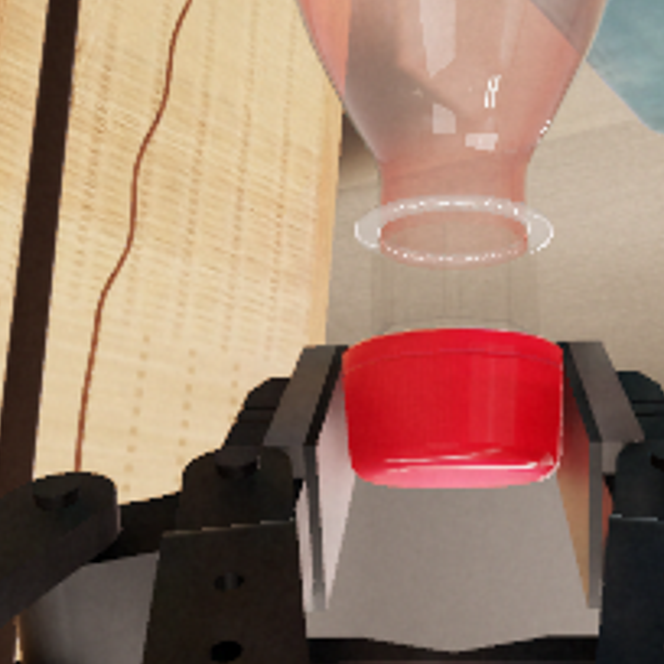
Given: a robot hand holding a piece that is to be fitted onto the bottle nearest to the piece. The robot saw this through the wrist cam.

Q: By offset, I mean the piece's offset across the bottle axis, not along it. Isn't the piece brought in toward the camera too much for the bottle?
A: Yes

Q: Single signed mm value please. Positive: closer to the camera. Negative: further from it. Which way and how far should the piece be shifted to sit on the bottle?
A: -9.1

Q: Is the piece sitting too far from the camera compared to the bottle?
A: No
